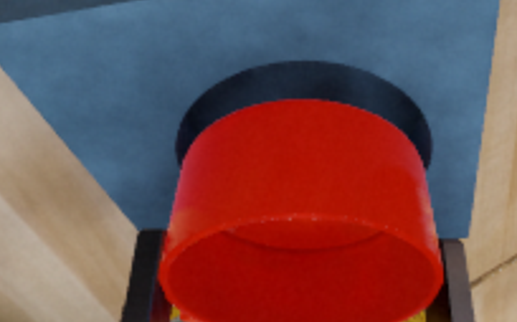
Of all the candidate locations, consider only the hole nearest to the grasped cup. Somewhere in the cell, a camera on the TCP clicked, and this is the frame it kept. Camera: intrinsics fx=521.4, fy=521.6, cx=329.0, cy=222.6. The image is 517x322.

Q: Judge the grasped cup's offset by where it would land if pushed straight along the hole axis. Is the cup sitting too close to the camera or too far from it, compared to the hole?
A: Too far

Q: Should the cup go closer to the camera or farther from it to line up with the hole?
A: Closer

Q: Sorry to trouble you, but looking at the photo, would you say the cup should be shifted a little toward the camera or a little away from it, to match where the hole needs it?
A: toward
